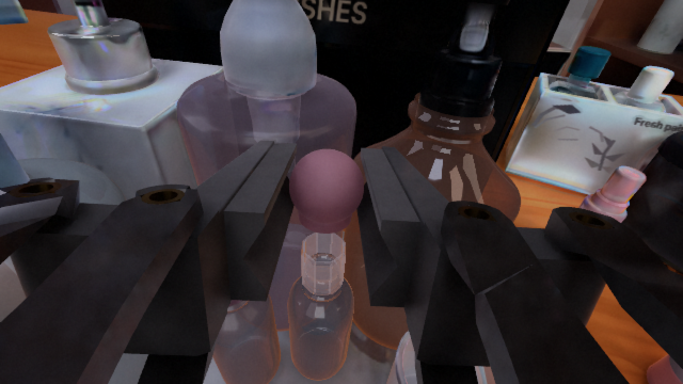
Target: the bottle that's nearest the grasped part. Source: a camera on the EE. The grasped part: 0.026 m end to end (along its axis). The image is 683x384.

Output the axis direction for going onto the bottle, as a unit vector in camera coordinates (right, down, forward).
[-0.07, 0.78, 0.63]

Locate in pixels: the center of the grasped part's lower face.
(325, 216)

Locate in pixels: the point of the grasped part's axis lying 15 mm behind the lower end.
(327, 181)

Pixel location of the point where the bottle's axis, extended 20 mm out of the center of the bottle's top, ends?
(325, 208)

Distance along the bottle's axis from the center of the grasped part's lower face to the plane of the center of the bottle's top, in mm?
16.5 mm

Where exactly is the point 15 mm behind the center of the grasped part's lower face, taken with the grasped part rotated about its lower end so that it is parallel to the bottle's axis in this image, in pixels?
(326, 183)

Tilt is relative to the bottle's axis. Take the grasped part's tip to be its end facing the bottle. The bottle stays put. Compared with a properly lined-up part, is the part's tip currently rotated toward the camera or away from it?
The tip is rotated 4° toward the camera.

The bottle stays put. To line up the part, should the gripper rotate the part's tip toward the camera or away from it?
Rotate the tip 4° away from the camera.

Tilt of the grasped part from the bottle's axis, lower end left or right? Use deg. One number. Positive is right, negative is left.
-1

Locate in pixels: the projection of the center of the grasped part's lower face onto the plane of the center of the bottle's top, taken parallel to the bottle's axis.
(323, 246)

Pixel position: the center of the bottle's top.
(324, 246)

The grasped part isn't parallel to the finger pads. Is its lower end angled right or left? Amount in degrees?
0 degrees

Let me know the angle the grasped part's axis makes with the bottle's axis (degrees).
5

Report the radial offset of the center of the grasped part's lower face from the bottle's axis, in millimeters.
0.2
